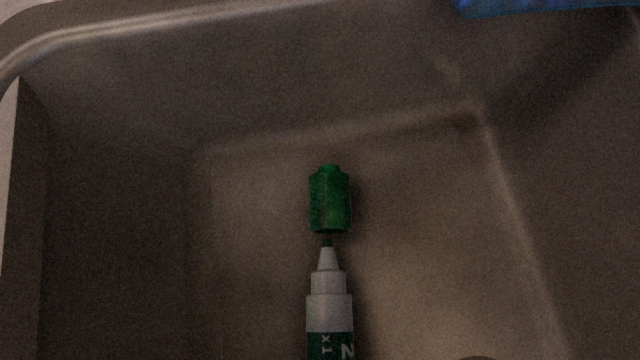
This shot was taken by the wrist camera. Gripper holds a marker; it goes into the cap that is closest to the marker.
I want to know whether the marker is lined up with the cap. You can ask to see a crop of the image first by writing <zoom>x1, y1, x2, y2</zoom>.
<zoom>260, 190, 380, 310</zoom>
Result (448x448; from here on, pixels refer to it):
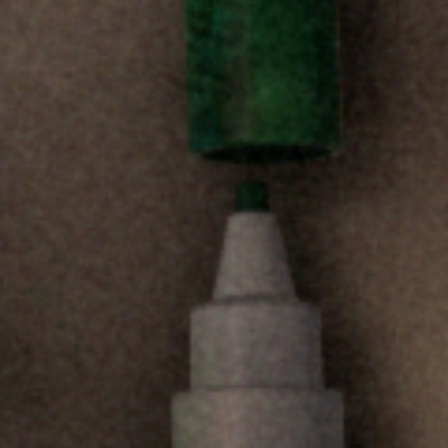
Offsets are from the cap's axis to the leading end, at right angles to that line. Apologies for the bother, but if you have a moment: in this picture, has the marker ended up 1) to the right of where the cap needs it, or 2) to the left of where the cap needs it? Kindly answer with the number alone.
2
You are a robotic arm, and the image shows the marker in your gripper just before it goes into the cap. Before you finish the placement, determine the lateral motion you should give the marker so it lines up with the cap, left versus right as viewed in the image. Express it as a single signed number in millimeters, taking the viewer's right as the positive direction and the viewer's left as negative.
+2 mm
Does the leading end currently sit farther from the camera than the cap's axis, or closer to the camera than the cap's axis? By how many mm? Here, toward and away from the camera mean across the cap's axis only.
Hard to tell from this view: somewhere between 6 mm closer and 7 mm farther. A closer look or another angle would help.
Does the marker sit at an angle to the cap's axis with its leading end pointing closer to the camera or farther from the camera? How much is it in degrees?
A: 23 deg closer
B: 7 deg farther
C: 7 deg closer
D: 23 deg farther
B
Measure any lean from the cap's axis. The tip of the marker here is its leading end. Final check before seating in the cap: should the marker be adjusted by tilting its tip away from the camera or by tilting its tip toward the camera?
It should be adjusted by tilting its tip 7° toward the camera.
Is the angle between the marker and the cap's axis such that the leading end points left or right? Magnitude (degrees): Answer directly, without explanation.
0 deg
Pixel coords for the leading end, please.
(251, 182)
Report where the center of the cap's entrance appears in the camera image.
(265, 154)
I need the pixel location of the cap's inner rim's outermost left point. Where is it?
(200, 156)
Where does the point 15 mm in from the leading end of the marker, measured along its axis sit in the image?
(255, 323)
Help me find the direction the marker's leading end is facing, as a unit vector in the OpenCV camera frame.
[-0.02, -0.92, 0.39]
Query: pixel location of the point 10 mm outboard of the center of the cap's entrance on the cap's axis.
(269, 249)
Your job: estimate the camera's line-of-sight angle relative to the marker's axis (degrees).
77
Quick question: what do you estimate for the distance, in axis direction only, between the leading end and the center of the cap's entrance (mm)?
3
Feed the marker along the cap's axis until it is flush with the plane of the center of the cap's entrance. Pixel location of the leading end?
(250, 158)
